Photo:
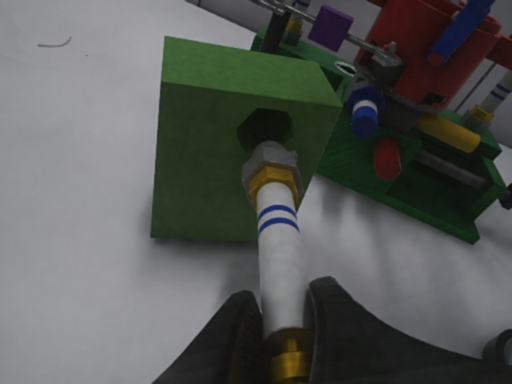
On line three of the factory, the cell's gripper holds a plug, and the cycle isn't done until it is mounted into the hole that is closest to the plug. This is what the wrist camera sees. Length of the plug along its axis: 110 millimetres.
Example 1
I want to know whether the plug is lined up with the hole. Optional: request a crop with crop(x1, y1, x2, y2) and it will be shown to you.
crop(100, 50, 410, 360)
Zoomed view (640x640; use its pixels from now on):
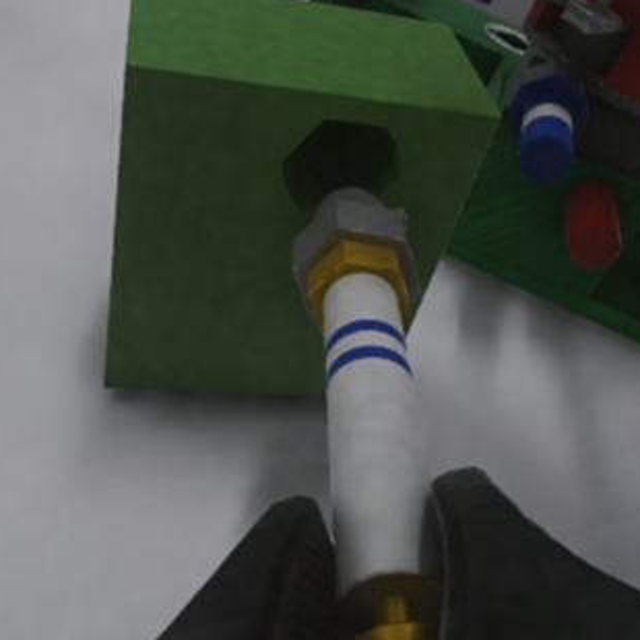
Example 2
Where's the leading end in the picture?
(349, 216)
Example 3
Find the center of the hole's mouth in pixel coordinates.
(341, 170)
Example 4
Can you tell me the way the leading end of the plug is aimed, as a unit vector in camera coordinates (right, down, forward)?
[-0.02, -0.54, 0.84]
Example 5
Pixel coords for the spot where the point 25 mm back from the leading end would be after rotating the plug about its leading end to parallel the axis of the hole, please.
(370, 293)
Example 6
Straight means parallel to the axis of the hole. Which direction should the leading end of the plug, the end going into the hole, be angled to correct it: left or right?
left
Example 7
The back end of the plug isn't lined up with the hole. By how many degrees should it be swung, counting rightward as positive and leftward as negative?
+4°
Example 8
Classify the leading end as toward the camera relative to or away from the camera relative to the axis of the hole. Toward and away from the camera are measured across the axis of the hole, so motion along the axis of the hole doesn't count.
away
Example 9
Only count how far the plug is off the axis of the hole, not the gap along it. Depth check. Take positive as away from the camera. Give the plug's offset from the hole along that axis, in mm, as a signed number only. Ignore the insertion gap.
+6
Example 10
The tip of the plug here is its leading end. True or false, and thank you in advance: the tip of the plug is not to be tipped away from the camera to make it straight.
True
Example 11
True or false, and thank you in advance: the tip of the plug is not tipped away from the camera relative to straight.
False
